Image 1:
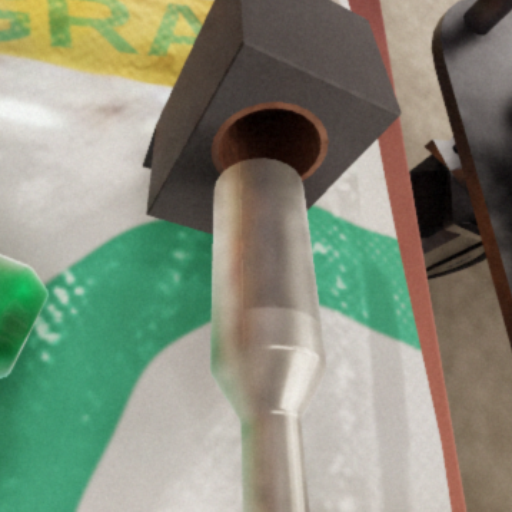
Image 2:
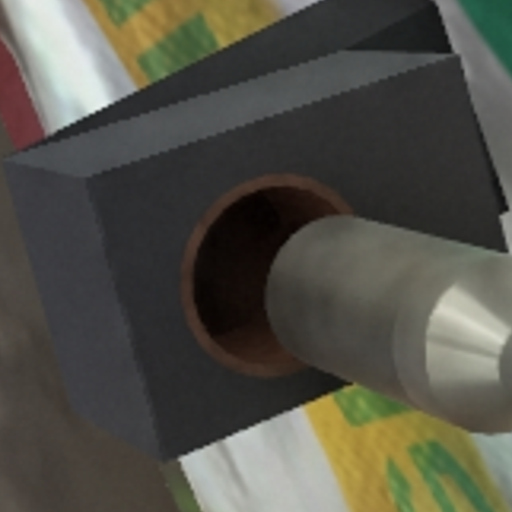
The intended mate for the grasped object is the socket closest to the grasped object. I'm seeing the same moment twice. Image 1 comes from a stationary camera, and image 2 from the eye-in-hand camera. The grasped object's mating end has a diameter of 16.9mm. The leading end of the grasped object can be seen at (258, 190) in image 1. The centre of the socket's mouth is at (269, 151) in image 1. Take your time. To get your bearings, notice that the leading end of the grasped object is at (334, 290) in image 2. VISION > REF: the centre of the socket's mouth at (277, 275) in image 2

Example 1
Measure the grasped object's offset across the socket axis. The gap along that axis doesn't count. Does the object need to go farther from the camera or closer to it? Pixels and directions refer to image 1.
Closer to the camera, by 1.2 mm.

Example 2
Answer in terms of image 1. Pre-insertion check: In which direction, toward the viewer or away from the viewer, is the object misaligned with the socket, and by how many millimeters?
Away from the viewer, 1.2 mm

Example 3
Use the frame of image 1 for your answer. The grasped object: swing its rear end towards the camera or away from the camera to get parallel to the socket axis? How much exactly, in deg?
Away, 1°

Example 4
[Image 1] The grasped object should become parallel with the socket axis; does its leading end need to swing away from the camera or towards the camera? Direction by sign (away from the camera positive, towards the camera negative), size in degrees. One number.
-1

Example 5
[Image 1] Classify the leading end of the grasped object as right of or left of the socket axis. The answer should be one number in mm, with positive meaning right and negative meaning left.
-2.7

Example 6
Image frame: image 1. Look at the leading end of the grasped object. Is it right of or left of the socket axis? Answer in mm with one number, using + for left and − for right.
2.7
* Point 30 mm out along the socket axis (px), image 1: (281, 279)
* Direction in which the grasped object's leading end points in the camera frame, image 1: [0.01, -0.80, 0.60]
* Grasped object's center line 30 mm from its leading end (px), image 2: (466, 336)
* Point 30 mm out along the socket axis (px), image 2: (400, 310)
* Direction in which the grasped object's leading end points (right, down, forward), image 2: [-0.51, -0.02, 0.86]
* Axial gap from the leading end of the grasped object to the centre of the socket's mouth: 9.0 mm
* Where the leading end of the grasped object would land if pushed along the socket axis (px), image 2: (301, 280)
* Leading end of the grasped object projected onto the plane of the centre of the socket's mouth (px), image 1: (255, 157)

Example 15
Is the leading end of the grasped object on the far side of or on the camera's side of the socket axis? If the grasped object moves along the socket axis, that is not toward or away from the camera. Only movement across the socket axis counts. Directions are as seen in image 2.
Far side
